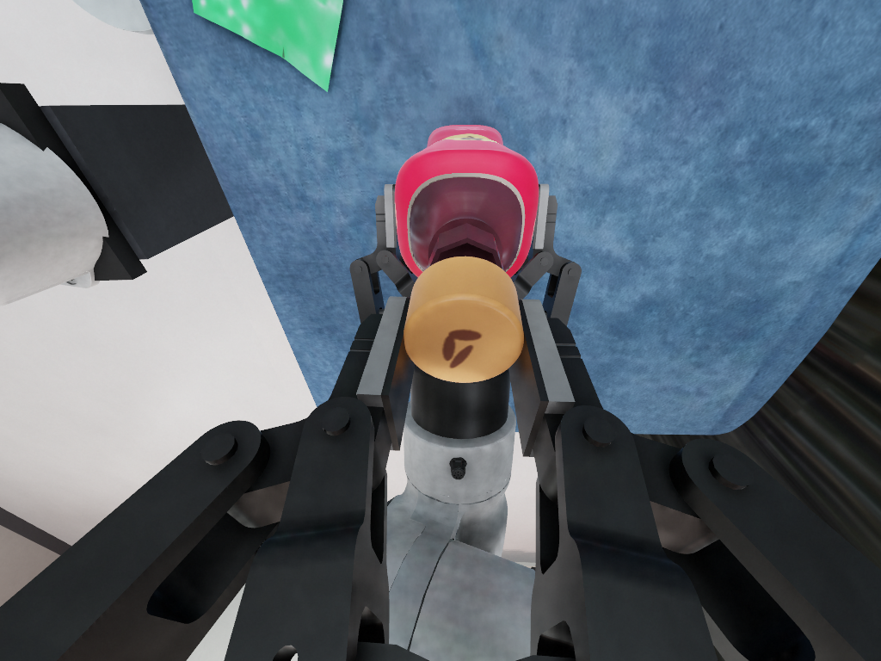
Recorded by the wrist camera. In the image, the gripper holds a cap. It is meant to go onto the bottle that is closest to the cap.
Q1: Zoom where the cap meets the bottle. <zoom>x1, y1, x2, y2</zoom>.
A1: <zoom>320, 170, 520, 370</zoom>
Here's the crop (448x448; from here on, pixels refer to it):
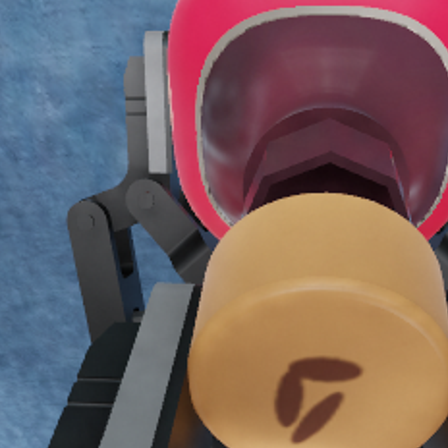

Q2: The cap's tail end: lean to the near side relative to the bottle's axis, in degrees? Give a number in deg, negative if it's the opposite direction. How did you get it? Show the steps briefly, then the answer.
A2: If it were straight, the cap would be seen about 31° from end-on
It's seen about 37° from end-on
Its tail end leans 37 - 31 = 6° to the far side, so its leading end points to the near side
So: -6

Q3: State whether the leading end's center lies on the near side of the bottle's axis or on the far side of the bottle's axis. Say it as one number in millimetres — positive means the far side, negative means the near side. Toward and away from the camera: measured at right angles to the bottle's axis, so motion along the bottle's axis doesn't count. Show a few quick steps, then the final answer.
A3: Leading end at [321, 297], bottle at [326, 238]
Gap along the axis ≈ 12.7 mm
Pushed straight on, it lands at [321, 251]
Its miss has a component of 13.0 px to the far side
Scale that way ≈ 6.35 px/mm
Offset = 13.0 / 6.35 = 2.0 mm
So: +2.0

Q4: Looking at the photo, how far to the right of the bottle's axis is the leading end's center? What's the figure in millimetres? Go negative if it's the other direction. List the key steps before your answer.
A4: Leading end at [321, 297], bottle at [326, 238]
Gap along the axis ≈ 12.7 mm
Pushed straight on, it lands at [321, 251]
Its miss has a component of 4.5 px left
Scale that way ≈ 7.05 px/mm
Offset = 4.5 / 7.05 = 0.6 mm
So: -0.6

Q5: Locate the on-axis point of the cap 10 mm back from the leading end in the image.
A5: [320, 348]

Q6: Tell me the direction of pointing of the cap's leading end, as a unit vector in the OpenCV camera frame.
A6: [0.07, -0.67, 0.74]

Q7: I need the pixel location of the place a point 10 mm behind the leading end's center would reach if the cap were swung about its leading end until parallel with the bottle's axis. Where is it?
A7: [321, 342]
